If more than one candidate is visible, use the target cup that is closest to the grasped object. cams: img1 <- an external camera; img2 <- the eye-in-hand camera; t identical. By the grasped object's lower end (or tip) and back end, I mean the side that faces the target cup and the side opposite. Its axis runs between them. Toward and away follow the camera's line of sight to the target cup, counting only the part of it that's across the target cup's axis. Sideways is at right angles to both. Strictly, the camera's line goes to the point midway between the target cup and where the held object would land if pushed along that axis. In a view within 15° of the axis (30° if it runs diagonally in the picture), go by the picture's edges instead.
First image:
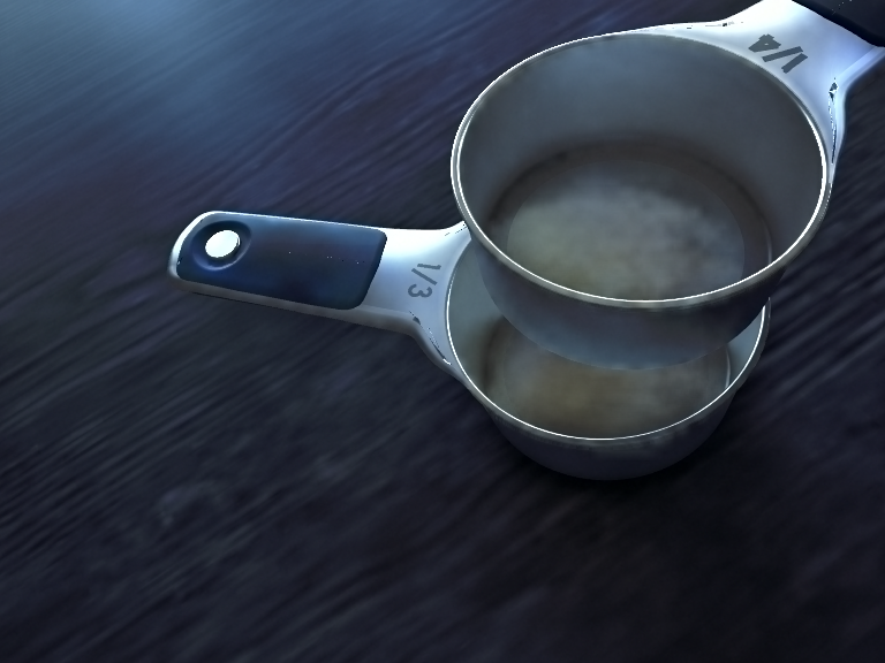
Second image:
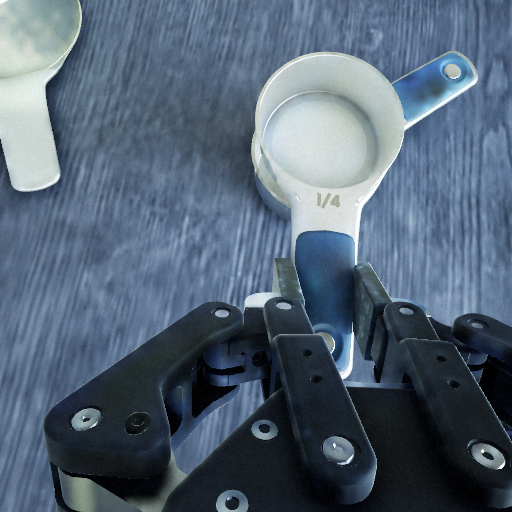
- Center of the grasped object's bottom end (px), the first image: (622, 247)
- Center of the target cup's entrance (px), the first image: (598, 296)
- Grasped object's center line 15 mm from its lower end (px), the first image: (629, 194)
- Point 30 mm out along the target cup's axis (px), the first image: (592, 199)
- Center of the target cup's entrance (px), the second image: (317, 151)
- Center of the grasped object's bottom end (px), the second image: (319, 145)
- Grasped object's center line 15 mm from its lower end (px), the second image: (325, 130)
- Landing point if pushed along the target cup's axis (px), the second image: (312, 159)
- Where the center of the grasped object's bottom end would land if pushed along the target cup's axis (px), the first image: (623, 291)
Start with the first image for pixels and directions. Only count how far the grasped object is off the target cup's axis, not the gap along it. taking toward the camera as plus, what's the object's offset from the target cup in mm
-1.0 mm
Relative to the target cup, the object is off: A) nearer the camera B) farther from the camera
B
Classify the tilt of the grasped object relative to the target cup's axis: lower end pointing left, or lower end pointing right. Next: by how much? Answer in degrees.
Left, 5 degrees
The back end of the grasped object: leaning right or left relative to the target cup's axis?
Right
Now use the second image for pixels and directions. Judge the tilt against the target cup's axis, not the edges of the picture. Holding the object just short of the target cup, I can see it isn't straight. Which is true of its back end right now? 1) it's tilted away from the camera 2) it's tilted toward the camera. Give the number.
2
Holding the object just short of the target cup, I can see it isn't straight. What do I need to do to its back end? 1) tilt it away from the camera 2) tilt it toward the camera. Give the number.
1
